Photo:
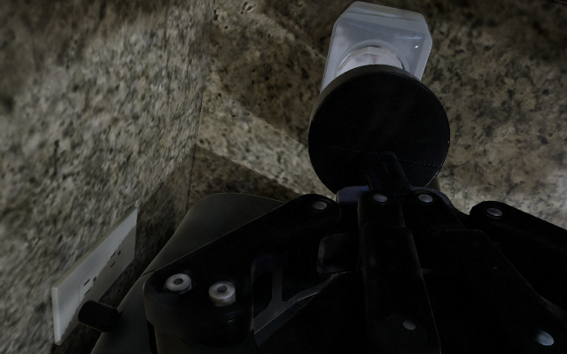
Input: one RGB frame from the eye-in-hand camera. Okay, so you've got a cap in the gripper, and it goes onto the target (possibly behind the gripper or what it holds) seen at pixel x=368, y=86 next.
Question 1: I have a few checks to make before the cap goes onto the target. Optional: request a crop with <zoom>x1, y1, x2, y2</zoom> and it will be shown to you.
<zoom>250, 0, 550, 300</zoom>
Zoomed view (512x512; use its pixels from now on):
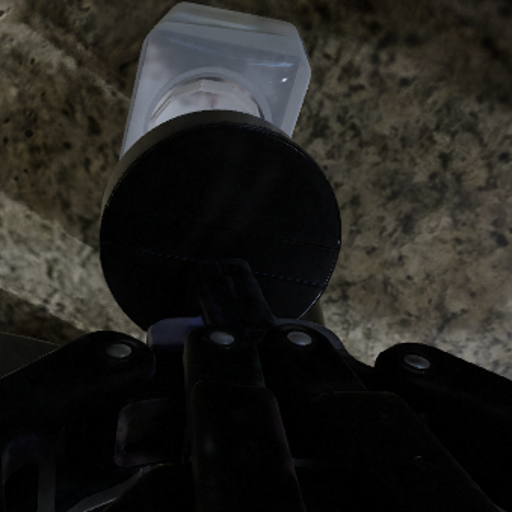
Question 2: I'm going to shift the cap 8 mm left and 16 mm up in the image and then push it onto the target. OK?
No. That move goes the wrong way. Tilt the cap's back end 9° left and 4° down in the image, pivoting on its leading end. Shift the cap 8 mm left and 16 mm down in the image. Then guide it straight on.
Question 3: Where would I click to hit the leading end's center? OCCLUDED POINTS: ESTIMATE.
(208, 219)
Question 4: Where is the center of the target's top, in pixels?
(202, 148)
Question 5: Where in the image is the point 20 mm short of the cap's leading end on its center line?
(217, 244)
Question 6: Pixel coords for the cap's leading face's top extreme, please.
(218, 108)
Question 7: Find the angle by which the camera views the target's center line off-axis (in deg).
16°
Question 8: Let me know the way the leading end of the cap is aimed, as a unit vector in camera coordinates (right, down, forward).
[0.08, -0.40, 0.91]
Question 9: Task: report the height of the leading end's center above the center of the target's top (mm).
122 mm
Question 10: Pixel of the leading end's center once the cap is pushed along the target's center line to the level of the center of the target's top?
(226, 110)
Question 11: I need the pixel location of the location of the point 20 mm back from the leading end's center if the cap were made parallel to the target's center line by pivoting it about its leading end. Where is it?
(203, 250)
